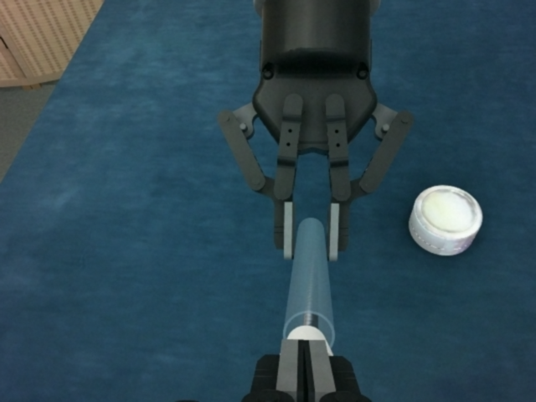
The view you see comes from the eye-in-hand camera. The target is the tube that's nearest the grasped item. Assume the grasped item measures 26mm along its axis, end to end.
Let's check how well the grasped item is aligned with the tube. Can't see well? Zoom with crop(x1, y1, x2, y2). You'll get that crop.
crop(250, 280, 370, 400)
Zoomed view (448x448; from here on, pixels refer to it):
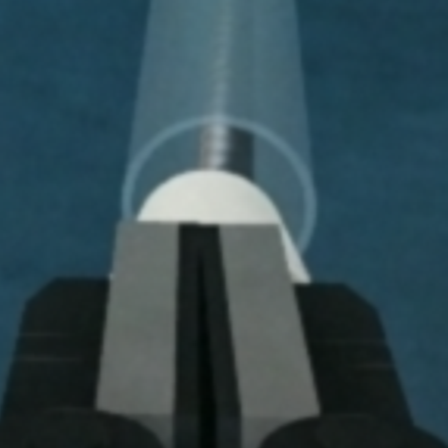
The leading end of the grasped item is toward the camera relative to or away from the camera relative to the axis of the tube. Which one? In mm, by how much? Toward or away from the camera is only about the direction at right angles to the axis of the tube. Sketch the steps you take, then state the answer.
Leading end at (209,241), tube at (218,208)
Gap along the axis ≈ 14.4 mm
Pushed straight in, it lands at (210,181)
Its miss has a component of 26.9 px toward the camera
Scale that way ≈ 8.65 px/mm
Offset = 26.9 / 8.65 = 3.1 mm
Answer: 3.1 mm toward
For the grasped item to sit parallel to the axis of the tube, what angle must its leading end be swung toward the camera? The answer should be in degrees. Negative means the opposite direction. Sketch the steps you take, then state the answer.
Leading end at (209,241)
10 mm back along its center line: (209,280)
If it were straight, that would be at (208,289)
The difference has a component of 8.5 px toward the camera
At about 9.83 px/mm, that's 8.5 / 9.83 = 0.9 mm
Its rear end leans asin(0.9 / 10) = 5° that way, so its leading end points away from the camera
Answer: +5
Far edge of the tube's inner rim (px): (217,288)
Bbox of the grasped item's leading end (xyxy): [133, 167, 286, 315]
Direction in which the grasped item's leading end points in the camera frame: [0.08, -0.07, 0.99]
